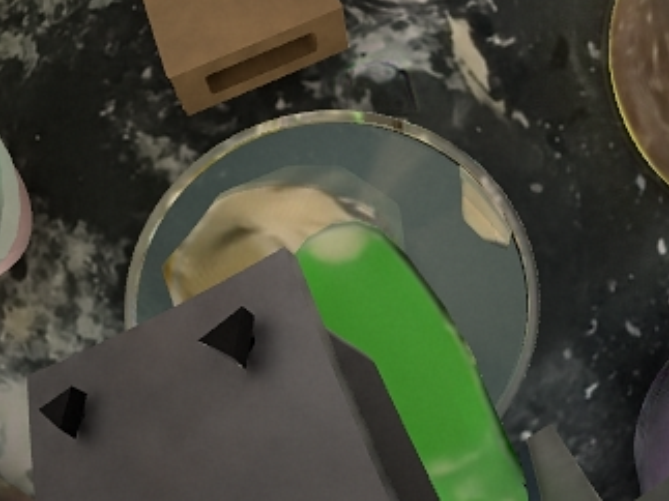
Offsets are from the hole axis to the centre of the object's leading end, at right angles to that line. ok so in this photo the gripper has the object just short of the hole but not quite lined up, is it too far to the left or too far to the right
too far to the left
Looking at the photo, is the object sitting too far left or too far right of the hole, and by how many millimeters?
Too far left, 4.8 mm
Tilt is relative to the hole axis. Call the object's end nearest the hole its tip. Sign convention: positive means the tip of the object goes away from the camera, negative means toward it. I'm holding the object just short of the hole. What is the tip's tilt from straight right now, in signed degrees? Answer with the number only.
-9
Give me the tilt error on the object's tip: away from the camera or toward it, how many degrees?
Toward the camera, 9°
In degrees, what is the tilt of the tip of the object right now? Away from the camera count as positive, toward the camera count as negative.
-9°
